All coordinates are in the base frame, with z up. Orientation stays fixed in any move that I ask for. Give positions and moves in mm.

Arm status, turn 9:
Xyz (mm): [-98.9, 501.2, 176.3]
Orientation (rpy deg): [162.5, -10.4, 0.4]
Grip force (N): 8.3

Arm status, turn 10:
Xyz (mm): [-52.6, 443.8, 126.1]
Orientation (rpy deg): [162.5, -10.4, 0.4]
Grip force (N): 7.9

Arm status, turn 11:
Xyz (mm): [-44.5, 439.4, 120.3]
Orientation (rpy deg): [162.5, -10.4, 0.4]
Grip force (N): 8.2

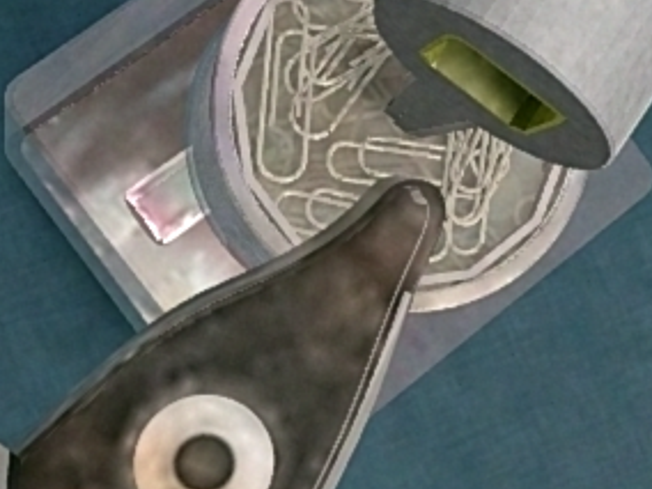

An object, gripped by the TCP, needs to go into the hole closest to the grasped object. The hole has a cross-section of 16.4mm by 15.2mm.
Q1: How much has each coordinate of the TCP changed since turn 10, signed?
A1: [8.1, -4.4, -5.8]
